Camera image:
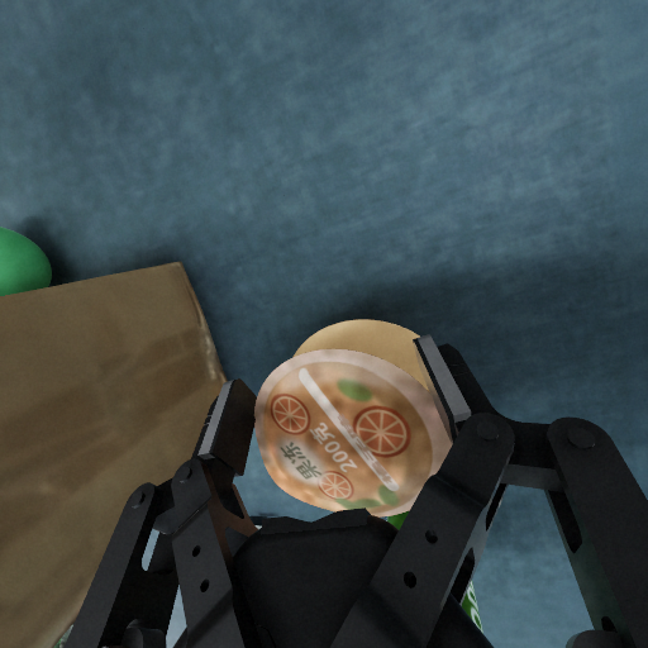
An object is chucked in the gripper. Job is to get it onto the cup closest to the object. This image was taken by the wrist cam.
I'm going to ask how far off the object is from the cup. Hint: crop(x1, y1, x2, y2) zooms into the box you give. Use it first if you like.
crop(220, 250, 590, 620)
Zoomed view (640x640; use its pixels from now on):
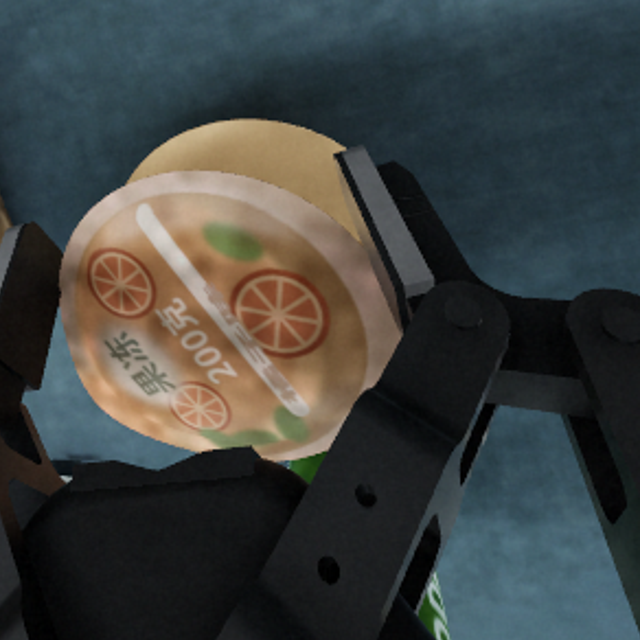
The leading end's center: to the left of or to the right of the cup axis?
left
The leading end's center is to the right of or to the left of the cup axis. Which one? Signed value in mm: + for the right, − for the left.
-7
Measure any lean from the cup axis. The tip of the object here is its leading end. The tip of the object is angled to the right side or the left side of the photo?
It is angled to the right side.
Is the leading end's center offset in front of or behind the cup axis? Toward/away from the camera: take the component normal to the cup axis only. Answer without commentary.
behind
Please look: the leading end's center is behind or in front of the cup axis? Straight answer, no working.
behind
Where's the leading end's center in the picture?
(207, 334)
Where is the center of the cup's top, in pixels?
(246, 268)
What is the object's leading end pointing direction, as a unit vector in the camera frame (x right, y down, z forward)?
[0.27, -0.31, 0.91]
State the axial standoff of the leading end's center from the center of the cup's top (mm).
25
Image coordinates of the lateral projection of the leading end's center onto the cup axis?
(235, 323)
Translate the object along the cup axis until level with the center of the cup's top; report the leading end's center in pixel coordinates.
(222, 278)
